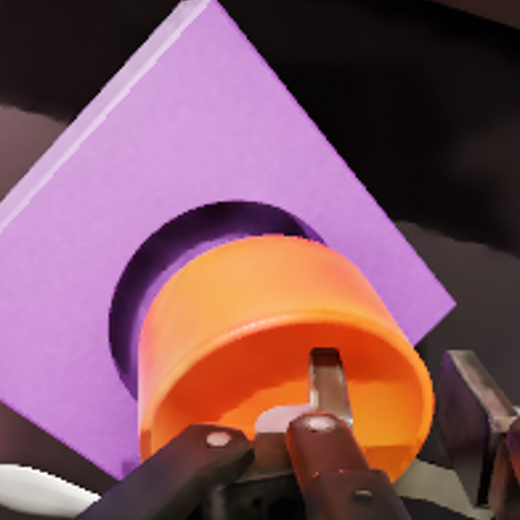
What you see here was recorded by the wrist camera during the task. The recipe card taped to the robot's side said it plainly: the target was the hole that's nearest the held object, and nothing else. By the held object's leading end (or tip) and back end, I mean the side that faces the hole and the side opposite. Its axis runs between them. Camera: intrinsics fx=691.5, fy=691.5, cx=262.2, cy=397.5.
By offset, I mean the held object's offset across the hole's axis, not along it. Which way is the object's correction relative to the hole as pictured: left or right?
Left
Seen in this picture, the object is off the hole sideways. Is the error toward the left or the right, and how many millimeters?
Toward the right, 4.5 mm
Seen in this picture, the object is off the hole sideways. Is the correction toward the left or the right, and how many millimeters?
Toward the left, 4.5 mm
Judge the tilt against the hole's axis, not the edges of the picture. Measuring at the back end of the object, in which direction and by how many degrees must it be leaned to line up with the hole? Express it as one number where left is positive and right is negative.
-7°
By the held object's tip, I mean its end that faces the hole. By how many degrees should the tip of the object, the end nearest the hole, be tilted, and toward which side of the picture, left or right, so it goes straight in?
7° to the left
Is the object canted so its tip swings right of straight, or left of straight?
Right
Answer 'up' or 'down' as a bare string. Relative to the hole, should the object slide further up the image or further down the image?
up
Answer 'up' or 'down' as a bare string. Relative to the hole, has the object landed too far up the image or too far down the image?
down
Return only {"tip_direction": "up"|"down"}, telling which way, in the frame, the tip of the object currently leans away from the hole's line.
{"tip_direction": "up"}
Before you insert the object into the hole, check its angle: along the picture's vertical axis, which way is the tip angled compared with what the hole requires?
Up
